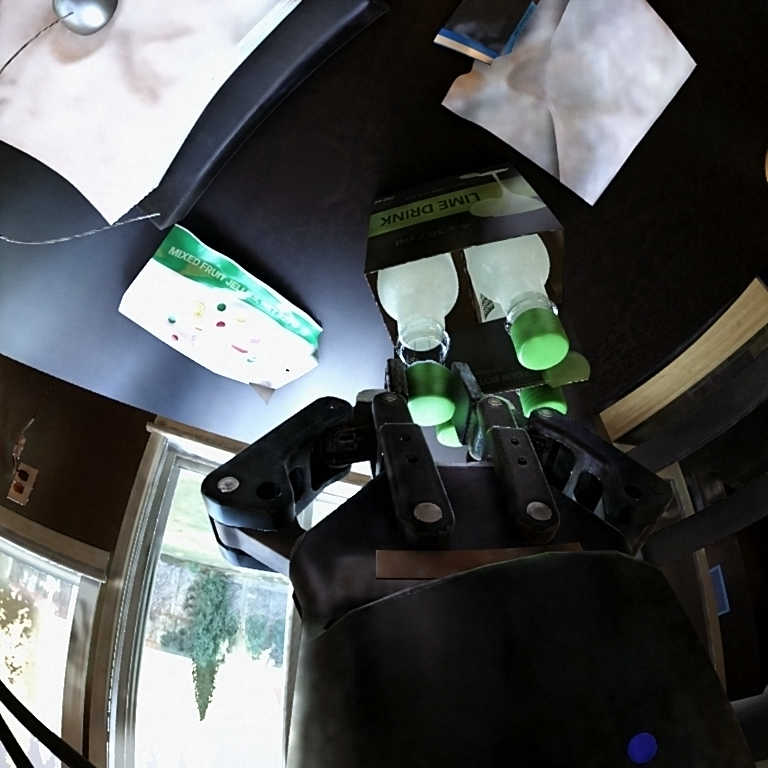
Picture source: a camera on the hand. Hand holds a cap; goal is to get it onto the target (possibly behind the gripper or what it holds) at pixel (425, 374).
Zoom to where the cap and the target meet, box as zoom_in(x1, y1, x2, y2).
zoom_in(370, 330, 480, 440)
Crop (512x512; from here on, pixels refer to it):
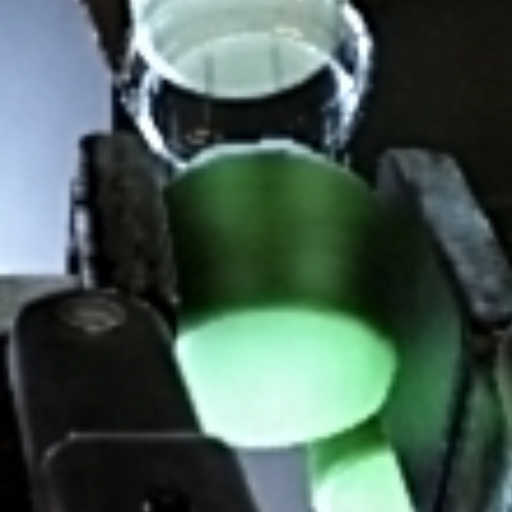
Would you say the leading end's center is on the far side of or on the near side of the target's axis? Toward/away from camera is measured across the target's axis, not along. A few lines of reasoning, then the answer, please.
Leading end at [260, 231], target at [257, 206]
Gap along the axis ≈ 5.4 mm
Pushed straight on, it lands at [257, 190]
Its miss has a component of 16.3 px to the near side
Scale that way ≈ 6.51 px/mm
Offset = 16.3 / 6.51 = 2.5 mm
Answer: Near side
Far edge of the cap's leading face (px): [266, 307]
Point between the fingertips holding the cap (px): [256, 231]
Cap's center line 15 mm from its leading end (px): [269, 356]
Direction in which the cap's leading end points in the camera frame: [0.01, -0.79, 0.62]
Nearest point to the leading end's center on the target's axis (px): [260, 247]
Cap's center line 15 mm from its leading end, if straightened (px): [270, 354]
